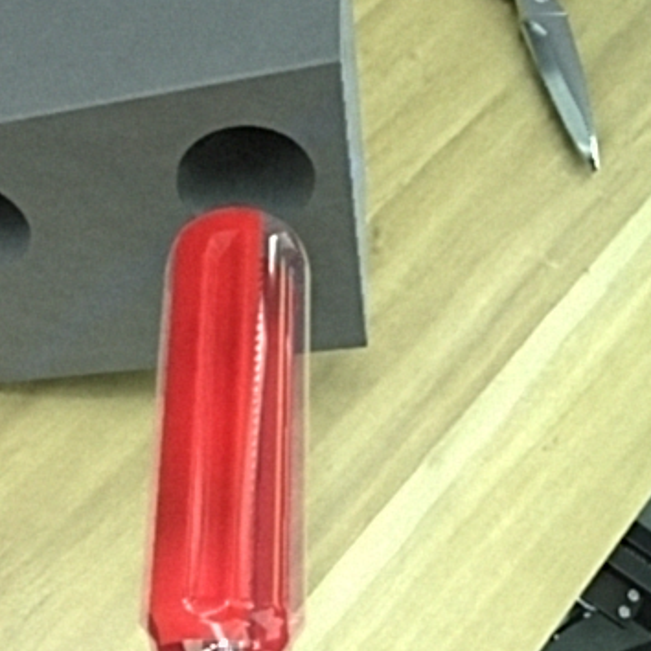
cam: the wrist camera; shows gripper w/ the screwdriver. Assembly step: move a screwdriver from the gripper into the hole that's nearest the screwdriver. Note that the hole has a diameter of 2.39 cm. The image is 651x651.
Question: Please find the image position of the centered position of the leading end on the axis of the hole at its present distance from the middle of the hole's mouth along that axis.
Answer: (241, 275)
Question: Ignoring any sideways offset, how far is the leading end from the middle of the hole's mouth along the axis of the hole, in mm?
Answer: 19 mm
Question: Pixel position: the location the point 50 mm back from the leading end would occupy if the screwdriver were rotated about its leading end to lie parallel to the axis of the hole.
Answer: (226, 545)
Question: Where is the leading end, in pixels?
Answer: (238, 244)
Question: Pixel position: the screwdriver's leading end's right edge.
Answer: (298, 246)
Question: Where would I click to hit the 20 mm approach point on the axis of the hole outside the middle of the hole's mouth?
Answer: (241, 281)
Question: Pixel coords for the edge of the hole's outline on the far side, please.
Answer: (243, 232)
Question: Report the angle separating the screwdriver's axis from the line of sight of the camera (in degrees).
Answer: 50°
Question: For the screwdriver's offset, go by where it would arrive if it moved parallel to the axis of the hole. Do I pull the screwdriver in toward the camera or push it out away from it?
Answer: Push it out away from the camera, 7 mm.
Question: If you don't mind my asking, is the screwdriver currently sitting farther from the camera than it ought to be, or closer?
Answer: closer
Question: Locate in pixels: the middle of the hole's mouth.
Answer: (245, 183)
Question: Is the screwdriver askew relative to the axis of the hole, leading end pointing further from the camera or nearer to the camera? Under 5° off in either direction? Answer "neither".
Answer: neither
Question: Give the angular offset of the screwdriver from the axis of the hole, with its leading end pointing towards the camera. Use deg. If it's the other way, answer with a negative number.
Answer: 0
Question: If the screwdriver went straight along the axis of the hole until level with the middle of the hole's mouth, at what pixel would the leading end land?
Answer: (242, 149)
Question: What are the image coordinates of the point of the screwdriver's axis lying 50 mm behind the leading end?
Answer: (225, 544)
